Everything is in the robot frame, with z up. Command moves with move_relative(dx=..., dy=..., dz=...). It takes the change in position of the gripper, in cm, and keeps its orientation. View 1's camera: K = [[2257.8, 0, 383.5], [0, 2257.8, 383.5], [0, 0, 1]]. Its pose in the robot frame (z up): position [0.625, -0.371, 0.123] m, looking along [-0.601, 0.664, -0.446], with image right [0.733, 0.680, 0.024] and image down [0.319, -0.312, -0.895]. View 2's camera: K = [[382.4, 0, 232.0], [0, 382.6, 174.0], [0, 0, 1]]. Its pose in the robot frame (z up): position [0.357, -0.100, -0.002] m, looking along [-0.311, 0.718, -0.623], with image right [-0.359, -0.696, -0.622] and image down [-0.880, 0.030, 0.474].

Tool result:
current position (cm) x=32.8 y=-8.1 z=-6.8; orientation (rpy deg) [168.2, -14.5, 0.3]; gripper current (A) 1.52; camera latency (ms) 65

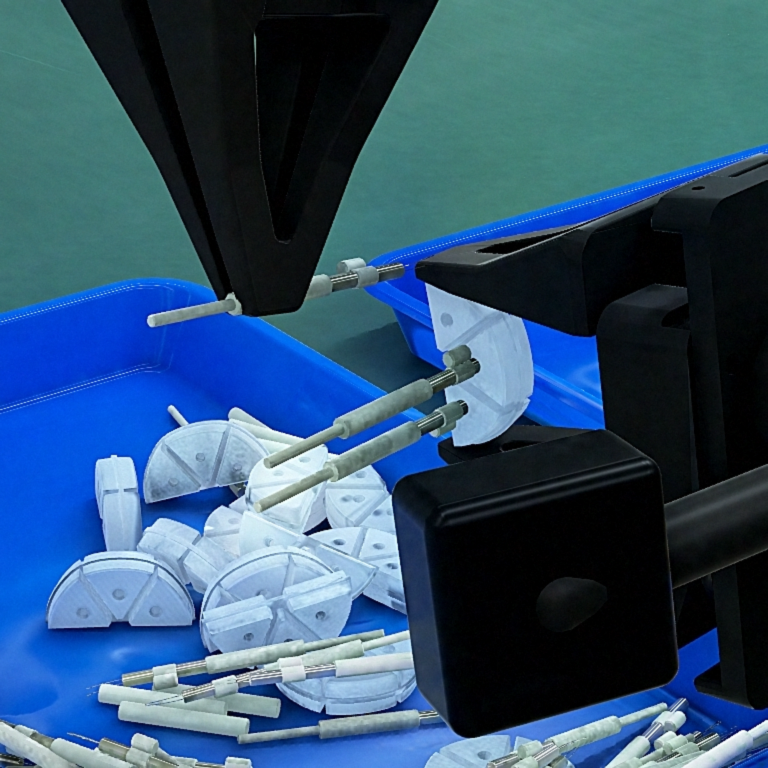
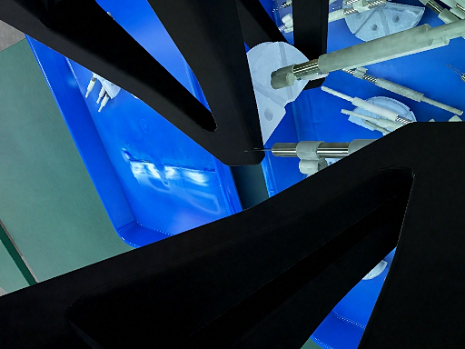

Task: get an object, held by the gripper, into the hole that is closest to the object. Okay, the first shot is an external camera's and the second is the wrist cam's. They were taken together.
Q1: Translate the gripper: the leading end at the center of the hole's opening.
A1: move_relative(dx=0.5, dy=0.0, dz=-1.3)
